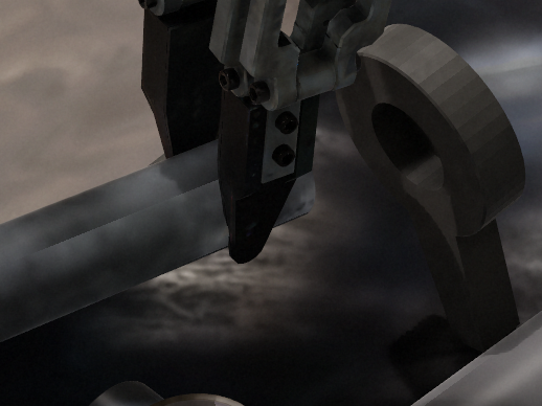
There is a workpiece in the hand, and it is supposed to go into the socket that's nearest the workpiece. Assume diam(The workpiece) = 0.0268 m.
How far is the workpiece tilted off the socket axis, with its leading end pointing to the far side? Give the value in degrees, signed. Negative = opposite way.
6
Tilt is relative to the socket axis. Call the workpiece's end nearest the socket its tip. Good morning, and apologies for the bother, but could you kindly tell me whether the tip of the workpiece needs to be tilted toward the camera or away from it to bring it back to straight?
Toward
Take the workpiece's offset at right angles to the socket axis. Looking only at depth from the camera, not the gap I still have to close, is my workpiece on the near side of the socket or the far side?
It's on the far side.
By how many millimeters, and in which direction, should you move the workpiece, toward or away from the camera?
4.1 mm toward the camera
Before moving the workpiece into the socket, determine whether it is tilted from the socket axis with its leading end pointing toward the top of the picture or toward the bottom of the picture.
Down
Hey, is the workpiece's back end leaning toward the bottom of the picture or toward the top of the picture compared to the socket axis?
Up
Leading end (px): (286, 167)
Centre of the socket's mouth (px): (407, 147)
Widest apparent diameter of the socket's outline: 105 px
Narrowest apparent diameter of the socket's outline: 44 px
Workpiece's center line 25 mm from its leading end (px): (206, 199)
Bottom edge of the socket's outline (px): (438, 189)
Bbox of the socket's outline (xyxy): [371, 102, 443, 190]
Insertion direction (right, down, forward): [0.74, -0.55, 0.38]
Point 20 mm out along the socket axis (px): (351, 188)
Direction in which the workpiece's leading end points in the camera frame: [0.82, -0.34, 0.47]
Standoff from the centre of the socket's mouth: 29.4 mm
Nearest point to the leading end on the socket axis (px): (325, 209)
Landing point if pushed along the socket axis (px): (369, 106)
